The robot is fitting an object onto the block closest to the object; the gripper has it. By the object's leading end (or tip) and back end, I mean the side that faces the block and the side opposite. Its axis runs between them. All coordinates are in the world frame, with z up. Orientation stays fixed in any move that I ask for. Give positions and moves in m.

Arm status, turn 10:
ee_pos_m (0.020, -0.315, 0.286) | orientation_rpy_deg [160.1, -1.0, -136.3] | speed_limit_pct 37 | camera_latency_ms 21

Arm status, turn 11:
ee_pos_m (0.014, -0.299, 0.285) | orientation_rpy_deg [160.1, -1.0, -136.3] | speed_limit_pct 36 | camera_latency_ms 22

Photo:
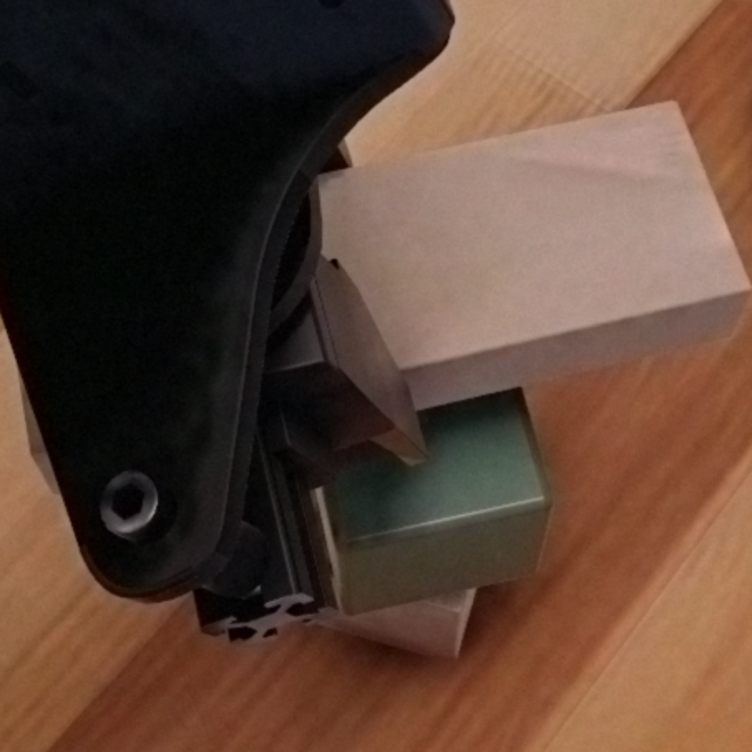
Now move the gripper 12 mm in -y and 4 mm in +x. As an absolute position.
(0.018, -0.311, 0.285)
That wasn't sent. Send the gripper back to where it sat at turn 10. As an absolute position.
(0.020, -0.315, 0.286)
